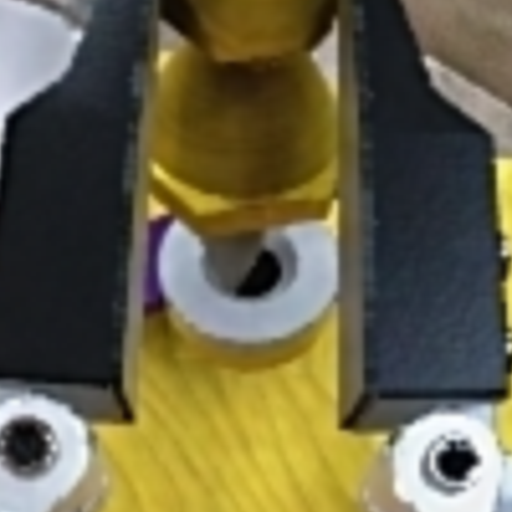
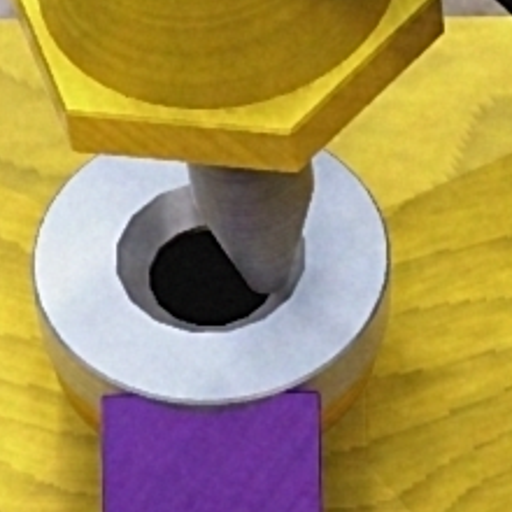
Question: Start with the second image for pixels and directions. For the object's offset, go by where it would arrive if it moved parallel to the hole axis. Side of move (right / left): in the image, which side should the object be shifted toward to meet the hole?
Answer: Left
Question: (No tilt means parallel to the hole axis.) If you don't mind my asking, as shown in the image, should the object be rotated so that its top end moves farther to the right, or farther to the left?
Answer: Its top end should move 4° farther to the right.
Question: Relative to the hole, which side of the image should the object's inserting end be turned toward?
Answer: Left
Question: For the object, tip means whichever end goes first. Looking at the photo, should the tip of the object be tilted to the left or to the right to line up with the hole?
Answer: To the left.
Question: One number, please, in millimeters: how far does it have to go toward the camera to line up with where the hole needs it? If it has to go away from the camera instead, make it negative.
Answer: -3 mm
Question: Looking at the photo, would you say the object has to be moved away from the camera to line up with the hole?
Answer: Yes
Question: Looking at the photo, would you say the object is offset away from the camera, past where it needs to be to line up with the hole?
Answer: No
